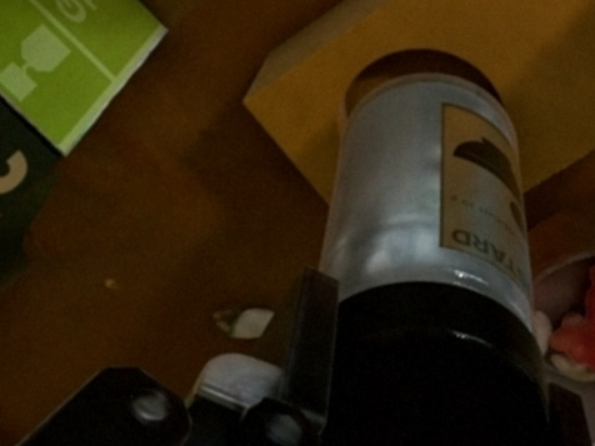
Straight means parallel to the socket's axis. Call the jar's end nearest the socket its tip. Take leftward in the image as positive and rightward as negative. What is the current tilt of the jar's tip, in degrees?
2°

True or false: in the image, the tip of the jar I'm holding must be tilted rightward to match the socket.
True

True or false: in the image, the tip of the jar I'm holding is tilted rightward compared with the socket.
False

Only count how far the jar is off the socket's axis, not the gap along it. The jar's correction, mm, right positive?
-2.4 mm

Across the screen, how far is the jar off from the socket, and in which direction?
2.4 mm to the right

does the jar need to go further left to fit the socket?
yes

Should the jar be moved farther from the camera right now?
Yes

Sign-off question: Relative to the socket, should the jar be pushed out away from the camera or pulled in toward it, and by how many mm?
Out away from the camera, 2.5 mm

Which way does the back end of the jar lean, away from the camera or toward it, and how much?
Away from the camera, 7 degrees.

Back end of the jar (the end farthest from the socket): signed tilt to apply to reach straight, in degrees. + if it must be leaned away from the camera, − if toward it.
-7°
